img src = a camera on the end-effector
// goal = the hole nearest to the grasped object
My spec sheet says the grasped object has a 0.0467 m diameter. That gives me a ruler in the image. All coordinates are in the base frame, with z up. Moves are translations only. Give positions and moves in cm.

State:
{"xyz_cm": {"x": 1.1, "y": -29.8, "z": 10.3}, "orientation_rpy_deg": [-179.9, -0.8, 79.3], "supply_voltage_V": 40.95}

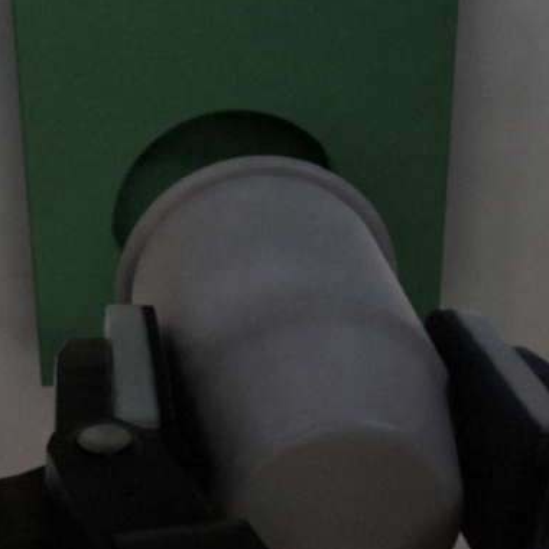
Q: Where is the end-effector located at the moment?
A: {"x": 1.1, "y": -29.8, "z": 10.3}
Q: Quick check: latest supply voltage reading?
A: 40.95 V
